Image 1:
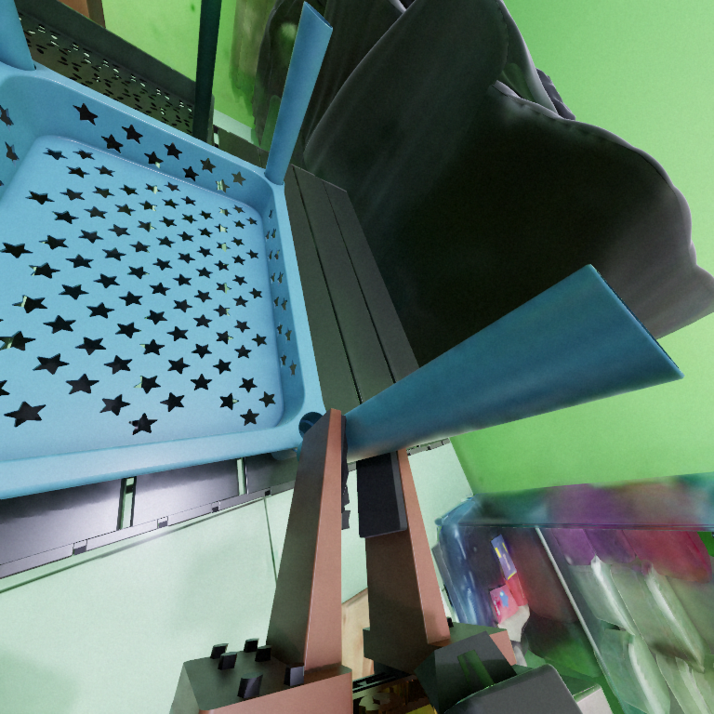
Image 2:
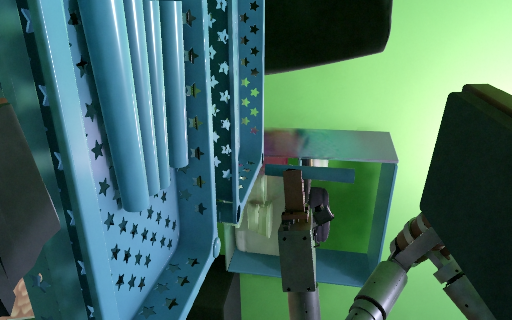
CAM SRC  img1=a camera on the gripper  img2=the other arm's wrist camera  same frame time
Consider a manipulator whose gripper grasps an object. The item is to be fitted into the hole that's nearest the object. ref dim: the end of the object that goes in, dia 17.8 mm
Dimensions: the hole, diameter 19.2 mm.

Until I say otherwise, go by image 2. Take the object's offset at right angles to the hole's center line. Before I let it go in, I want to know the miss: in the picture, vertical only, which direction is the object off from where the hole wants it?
Down
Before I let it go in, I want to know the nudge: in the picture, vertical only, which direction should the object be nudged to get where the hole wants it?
Up
